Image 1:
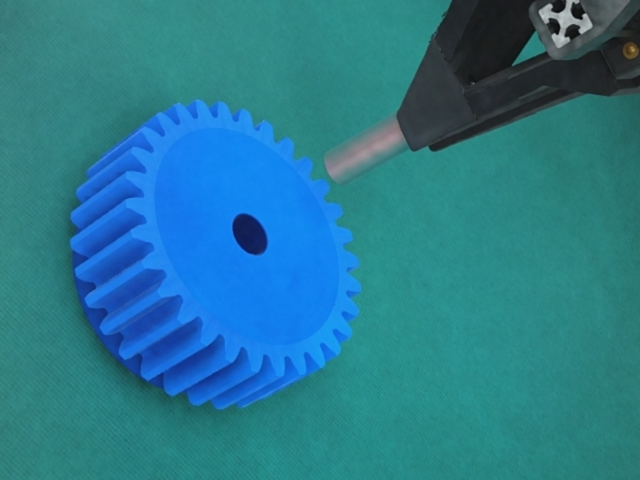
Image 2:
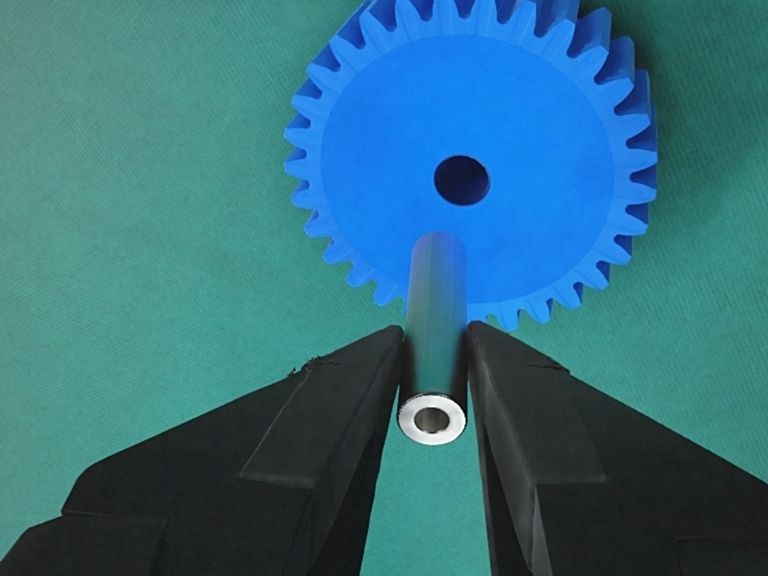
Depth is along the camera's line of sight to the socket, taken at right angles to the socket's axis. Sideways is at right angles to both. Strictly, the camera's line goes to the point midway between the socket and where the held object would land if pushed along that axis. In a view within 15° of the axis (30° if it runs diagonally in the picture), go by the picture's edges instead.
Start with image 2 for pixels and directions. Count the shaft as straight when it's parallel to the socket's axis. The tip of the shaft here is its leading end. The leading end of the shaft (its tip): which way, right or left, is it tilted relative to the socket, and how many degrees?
Left, 8.7°
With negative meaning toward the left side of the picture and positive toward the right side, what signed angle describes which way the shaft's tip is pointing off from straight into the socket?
-8.7°
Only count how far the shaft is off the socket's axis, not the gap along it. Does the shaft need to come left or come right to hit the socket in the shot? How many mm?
Left, 1 mm
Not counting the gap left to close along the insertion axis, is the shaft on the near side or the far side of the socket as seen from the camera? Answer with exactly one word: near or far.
near
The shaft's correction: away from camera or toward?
Away from the camera.
